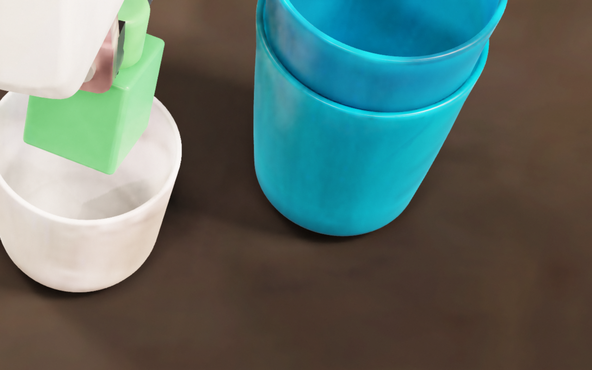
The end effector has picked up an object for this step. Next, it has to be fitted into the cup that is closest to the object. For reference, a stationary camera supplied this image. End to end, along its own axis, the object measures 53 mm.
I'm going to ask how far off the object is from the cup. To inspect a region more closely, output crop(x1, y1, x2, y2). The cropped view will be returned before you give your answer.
crop(0, 0, 330, 330)
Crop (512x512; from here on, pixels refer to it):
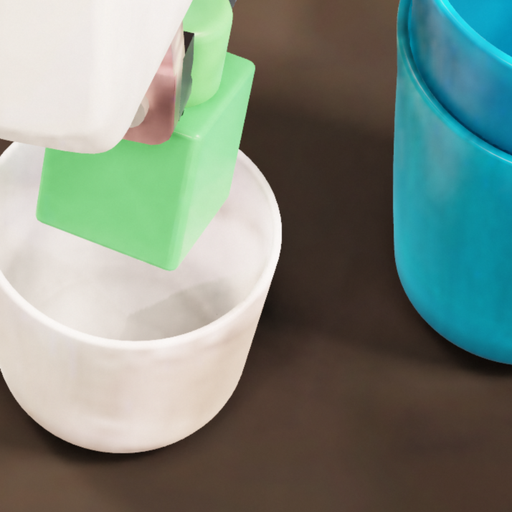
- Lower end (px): (133, 208)
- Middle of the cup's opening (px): (130, 222)
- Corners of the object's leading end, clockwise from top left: (94, 144), (231, 195), (173, 276), (31, 221)
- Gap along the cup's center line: 5 mm
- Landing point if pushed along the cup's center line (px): (132, 223)

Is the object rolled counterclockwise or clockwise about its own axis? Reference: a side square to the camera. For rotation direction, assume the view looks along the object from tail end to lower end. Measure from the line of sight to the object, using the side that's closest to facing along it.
Clockwise

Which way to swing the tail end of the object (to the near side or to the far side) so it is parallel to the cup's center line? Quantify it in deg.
Near side, 15°

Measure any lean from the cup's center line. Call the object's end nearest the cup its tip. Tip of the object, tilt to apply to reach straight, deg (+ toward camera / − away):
-15°

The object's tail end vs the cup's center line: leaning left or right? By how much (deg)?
Right, 5°

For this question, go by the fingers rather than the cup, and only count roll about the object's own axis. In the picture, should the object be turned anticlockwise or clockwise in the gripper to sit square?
anticlockwise

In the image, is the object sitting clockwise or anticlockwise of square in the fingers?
clockwise

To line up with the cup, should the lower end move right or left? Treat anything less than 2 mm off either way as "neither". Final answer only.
neither
